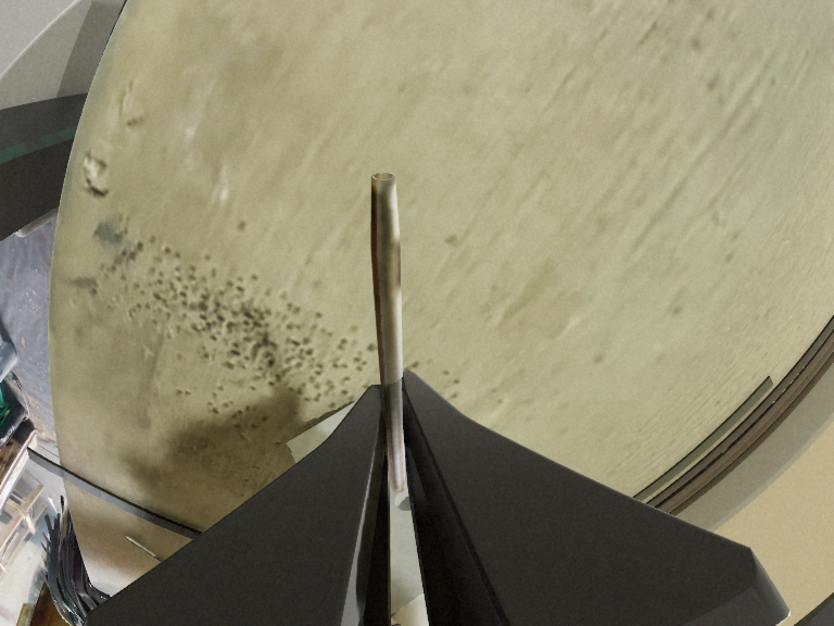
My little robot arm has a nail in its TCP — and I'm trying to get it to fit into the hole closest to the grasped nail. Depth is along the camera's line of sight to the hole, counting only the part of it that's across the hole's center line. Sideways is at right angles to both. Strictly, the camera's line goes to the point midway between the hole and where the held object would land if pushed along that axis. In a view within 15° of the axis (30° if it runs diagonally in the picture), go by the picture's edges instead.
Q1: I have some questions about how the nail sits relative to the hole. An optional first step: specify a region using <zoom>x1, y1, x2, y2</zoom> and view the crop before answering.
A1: <zoom>320, 420, 440, 540</zoom>
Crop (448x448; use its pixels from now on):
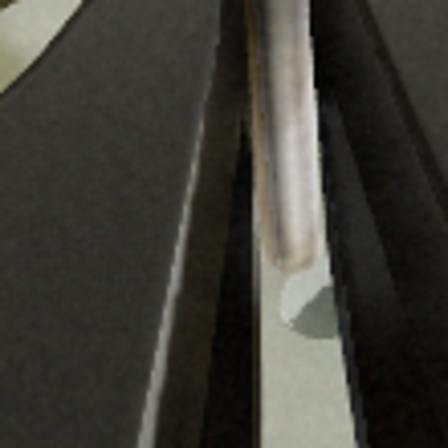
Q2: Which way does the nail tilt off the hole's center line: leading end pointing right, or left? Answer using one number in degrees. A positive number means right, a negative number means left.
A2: -10
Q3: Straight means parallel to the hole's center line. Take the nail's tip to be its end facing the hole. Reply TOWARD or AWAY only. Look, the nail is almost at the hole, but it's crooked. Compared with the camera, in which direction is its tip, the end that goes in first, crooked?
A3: AWAY
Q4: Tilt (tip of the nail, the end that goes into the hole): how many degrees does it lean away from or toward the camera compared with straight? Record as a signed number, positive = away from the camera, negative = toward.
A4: 12°
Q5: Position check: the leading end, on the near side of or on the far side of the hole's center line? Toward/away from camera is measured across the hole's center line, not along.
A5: near side
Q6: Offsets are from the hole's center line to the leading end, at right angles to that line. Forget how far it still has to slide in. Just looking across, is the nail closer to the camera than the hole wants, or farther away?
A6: closer
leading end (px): (291, 251)
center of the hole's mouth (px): (328, 297)
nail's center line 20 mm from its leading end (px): (283, 135)
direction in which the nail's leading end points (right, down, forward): [-0.01, 0.77, 0.64]
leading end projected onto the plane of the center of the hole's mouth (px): (331, 326)
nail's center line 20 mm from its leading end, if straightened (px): (220, 113)
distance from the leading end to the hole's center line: 3 mm
